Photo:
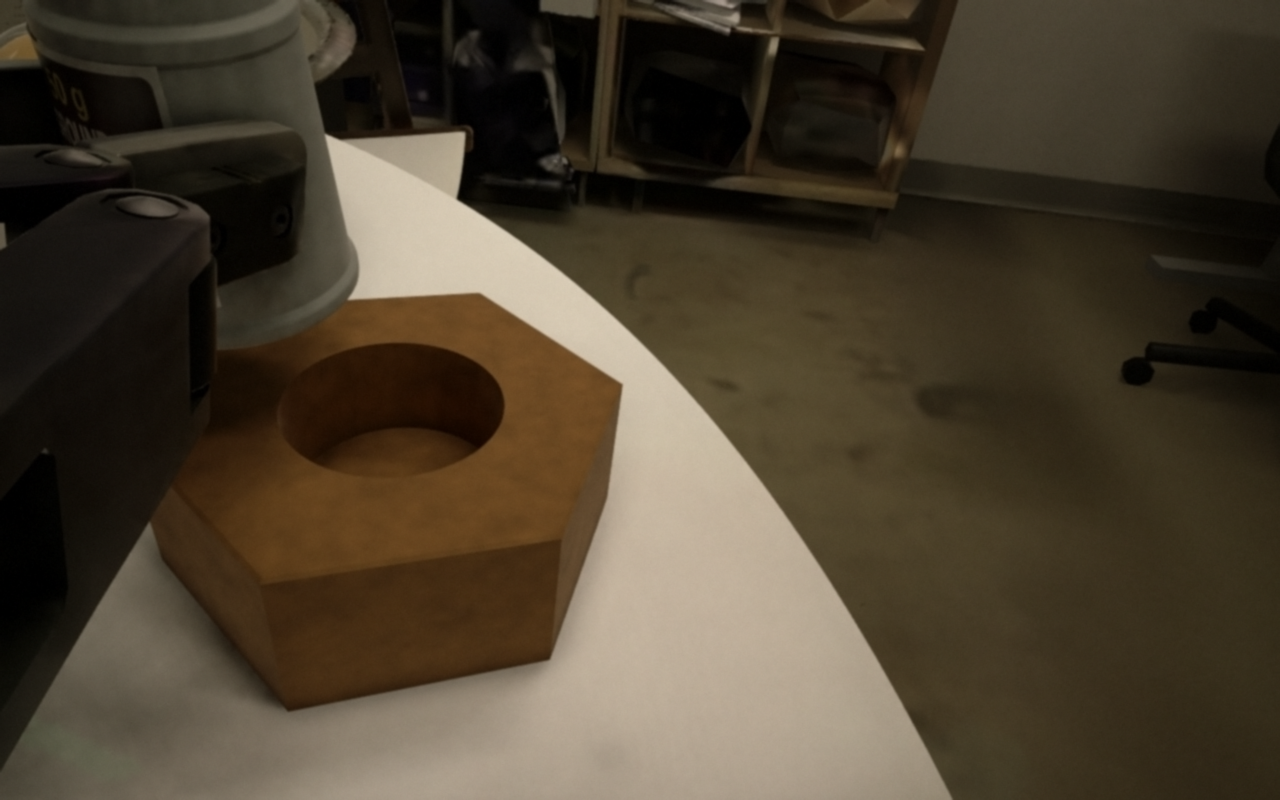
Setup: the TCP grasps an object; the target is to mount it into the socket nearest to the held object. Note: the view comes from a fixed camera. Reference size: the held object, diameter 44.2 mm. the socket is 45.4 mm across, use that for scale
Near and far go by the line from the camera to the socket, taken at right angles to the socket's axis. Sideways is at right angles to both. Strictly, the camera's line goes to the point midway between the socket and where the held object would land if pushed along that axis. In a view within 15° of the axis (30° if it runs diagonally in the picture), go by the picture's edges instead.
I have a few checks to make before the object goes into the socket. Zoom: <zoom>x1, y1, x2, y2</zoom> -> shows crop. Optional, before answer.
<zoom>0, 0, 700, 700</zoom>
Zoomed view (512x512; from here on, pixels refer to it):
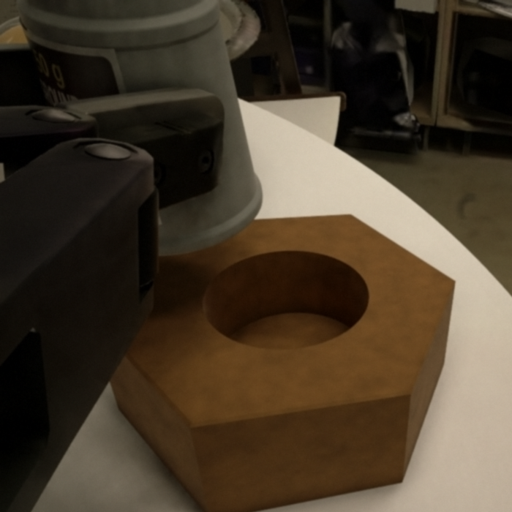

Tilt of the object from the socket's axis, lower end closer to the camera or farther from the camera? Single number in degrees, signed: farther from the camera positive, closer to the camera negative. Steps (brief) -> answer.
Lower end at [176, 205]
50 mm back along its center line: [126, 7]
If it were straight, that would be at [138, 1]
The difference has a component of 4.7 px closer to the camera
At about 1.25 px/mm, that's 4.7 / 1.25 = 3.8 mm
Its upper end leans asin(3.8 / 50) = 4° that way, so its lower end points farther from the camera
So: 4

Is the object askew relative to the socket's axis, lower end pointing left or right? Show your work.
Lower end at [176, 205]
50 mm back along its center line: [126, 7]
If it were straight, that would be at [138, 1]
The difference has a component of 11.2 px left
At about 5.26 px/mm, that's 11.2 / 5.26 = 2.1 mm
Its upper end leans asin(2.1 / 50) = 2° that way, so its lower end points right
So: Right

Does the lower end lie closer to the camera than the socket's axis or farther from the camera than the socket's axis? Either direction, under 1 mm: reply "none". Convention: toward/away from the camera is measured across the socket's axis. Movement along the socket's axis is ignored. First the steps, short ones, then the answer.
Lower end at [176, 205], socket at [288, 295]
Gap along the axis ≈ 23.6 mm
Pushed straight in, it lands at [189, 277]
Its miss has a component of 28.6 px farther from the camera
Scale that way ≈ 2.08 px/mm
Offset = 28.6 / 2.08 = 13.8 mm
So: Farther

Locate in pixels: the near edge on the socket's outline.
[300, 348]

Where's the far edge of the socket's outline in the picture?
[278, 251]

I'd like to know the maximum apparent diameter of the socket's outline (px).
166 px

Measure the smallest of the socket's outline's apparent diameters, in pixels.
98 px

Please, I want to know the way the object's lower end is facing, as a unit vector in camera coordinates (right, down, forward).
[-0.11, 0.74, 0.67]

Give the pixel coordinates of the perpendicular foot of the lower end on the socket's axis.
[283, 224]

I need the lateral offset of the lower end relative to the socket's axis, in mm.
29.3 mm
